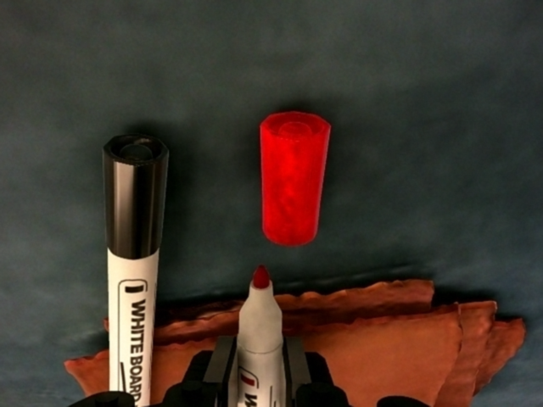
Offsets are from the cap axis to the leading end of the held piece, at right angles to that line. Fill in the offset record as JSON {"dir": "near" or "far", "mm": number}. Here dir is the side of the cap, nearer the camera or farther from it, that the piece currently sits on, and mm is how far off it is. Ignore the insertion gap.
{"dir": "near", "mm": 3}
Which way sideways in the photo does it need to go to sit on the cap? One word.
right
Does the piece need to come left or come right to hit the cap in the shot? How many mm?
Right, 8 mm
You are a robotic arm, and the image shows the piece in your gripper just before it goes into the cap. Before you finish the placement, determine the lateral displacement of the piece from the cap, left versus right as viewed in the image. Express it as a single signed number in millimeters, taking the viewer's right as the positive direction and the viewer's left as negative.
-8 mm
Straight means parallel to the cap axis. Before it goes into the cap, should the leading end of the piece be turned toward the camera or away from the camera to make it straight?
toward
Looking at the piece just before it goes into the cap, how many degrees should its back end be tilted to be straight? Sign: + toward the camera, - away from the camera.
-7°
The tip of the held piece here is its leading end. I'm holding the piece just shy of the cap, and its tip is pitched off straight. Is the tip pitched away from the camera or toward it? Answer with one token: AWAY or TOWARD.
AWAY
